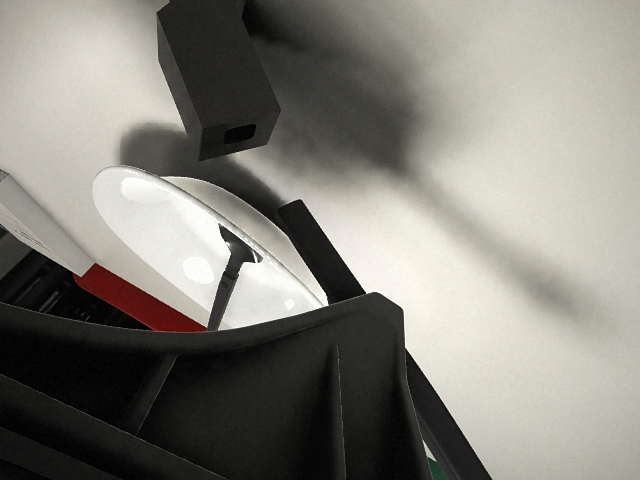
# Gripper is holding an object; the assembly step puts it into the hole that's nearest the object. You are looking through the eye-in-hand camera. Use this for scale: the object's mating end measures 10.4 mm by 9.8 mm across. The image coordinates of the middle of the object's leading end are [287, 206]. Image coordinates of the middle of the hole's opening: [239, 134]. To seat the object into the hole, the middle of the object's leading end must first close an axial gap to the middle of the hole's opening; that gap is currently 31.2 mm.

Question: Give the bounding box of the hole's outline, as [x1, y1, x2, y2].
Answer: [223, 124, 256, 144]
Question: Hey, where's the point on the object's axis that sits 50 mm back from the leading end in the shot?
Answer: [371, 333]
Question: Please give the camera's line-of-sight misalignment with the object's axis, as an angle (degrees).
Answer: 75°
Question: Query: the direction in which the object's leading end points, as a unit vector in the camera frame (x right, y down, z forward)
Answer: [-0.55, -0.82, 0.17]
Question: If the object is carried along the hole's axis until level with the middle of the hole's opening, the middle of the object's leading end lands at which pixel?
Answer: [253, 125]
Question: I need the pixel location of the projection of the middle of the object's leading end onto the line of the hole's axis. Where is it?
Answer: [272, 214]
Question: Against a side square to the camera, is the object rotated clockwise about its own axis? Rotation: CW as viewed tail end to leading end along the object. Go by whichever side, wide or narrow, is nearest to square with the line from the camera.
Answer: yes
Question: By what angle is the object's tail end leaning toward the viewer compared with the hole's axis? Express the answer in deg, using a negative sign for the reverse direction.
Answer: 2
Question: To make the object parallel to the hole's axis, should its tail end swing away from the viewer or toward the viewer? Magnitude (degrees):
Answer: away, 2°
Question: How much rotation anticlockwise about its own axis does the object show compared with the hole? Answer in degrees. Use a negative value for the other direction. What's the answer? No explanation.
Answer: 4
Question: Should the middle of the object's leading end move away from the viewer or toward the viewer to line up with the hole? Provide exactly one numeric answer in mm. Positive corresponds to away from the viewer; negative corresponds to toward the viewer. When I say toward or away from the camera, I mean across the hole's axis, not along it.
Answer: 2
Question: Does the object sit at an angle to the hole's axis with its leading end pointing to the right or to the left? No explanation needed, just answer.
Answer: left
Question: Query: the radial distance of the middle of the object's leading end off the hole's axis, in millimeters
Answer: 6 mm
